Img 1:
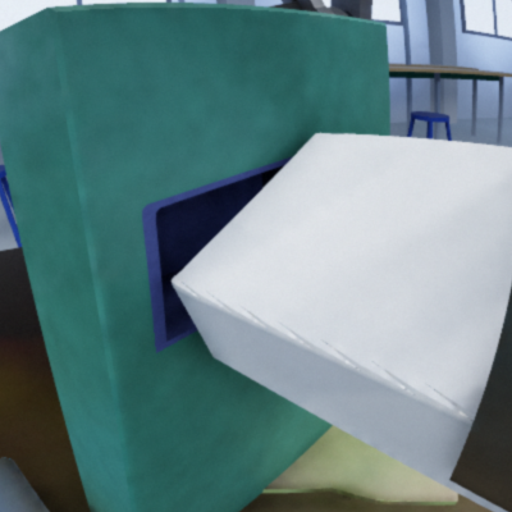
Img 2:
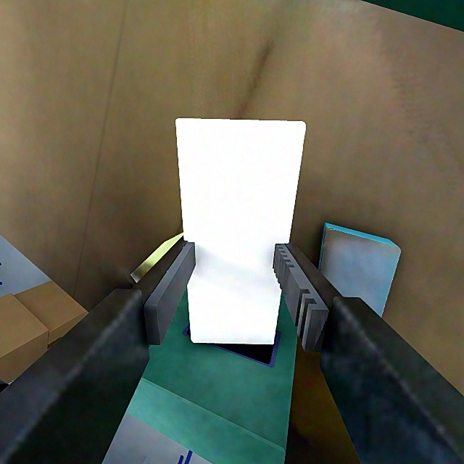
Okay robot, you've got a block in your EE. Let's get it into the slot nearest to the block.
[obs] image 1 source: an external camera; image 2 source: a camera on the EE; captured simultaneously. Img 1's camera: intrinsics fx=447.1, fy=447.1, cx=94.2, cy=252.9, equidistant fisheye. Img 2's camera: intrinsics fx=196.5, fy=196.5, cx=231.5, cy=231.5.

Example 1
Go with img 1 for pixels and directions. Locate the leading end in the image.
[268, 235]
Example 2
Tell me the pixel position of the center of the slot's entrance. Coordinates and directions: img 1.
[261, 234]
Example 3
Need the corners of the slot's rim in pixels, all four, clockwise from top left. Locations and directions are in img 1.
[154, 209], [328, 150], [324, 249], [166, 341]
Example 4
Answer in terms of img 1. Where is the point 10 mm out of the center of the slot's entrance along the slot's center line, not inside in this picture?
[305, 248]
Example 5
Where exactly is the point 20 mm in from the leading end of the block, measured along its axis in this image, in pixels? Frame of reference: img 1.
[364, 259]
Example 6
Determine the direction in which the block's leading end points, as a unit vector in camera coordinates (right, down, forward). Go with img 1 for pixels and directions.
[-0.48, -0.20, 0.86]
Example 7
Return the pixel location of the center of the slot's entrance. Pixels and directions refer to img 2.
[231, 332]
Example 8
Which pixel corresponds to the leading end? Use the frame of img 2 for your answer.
[232, 330]
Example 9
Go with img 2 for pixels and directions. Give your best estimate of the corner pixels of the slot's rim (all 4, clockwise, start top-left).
[205, 310], [277, 331], [269, 364], [184, 334]
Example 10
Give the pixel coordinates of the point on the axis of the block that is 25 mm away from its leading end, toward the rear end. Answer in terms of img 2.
[233, 294]
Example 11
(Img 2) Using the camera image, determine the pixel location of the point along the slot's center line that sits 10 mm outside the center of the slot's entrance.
[232, 318]
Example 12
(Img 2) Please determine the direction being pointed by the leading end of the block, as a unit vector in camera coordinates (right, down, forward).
[-0.02, 0.94, 0.35]
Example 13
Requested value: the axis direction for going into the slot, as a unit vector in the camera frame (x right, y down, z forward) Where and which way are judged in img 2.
[-0.03, 0.96, 0.26]
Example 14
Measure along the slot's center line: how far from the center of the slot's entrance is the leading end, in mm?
2.2 mm
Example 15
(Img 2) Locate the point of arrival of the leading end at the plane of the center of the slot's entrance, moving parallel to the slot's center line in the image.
[232, 333]
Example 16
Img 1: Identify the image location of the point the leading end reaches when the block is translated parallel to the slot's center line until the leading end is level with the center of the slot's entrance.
[259, 233]
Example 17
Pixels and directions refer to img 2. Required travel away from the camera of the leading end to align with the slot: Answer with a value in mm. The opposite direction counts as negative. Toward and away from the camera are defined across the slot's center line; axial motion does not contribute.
+0.5
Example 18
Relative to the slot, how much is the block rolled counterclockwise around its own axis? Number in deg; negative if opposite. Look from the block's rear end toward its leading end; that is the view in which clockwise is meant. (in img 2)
+22
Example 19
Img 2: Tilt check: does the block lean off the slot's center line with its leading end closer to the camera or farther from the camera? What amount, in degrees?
5 deg farther
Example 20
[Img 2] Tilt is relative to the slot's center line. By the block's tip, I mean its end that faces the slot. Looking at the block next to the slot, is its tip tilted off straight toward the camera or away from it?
Its tip is tilted off away from the camera.
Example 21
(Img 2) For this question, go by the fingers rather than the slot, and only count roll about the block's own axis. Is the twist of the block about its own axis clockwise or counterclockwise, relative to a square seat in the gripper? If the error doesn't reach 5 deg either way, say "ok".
ok
